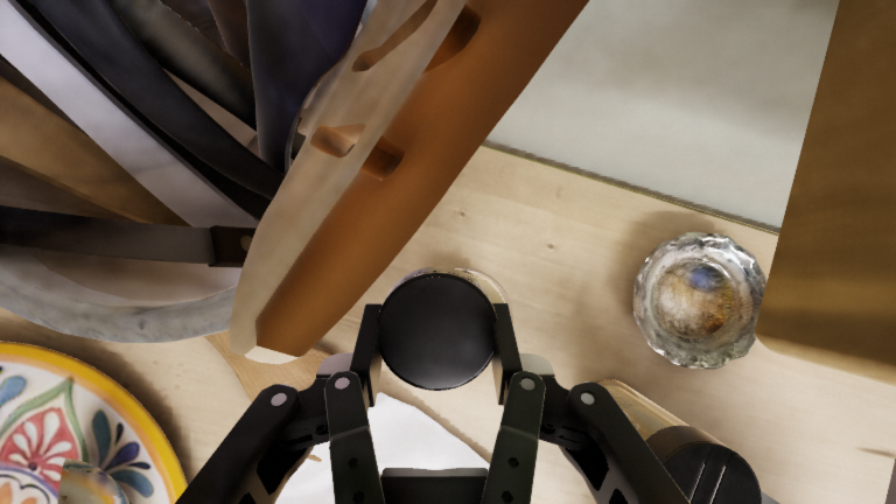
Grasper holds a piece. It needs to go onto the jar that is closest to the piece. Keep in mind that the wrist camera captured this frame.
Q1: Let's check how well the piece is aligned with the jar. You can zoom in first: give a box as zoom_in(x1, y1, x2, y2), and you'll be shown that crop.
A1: zoom_in(280, 220, 560, 500)
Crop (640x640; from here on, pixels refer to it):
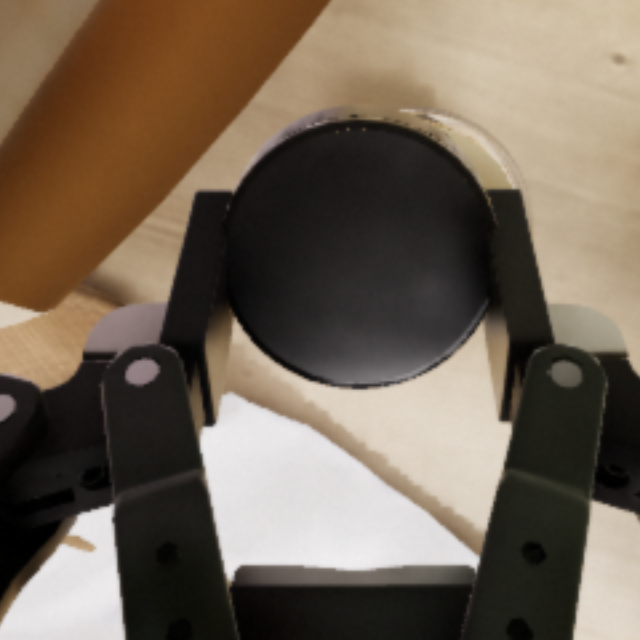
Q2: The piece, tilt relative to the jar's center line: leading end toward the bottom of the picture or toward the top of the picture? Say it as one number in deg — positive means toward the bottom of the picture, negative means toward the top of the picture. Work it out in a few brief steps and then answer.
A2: Leading end at (360, 234)
10 mm back along its center line: (359, 252)
If it were straight, that would be at (361, 242)
The difference has a component of 10.3 px toward the bottom of the picture
At about 5.59 px/mm, that's 10.3 / 5.59 = 1.8 mm
Its back end leans asin(1.8 / 10) = 10° that way, so its leading end points toward the top of the picture
Answer: -10
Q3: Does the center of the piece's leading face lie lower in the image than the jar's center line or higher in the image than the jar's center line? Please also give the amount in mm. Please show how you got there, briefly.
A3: Leading end at (360, 234), jar at (421, 226)
Gap along the axis ≈ 10.5 mm
Pushed straight on, it lands at (360, 227)
Its miss has a component of 0.5 px toward the bottom of the picture
Scale that way ≈ 4.96 px/mm
Offset = 0.5 / 4.96 = 0.1 mm
Answer: lower, 0.1 mm
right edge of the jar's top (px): (533, 225)
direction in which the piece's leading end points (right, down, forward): [-0.01, -0.15, 0.99]
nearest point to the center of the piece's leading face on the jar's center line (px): (425, 233)
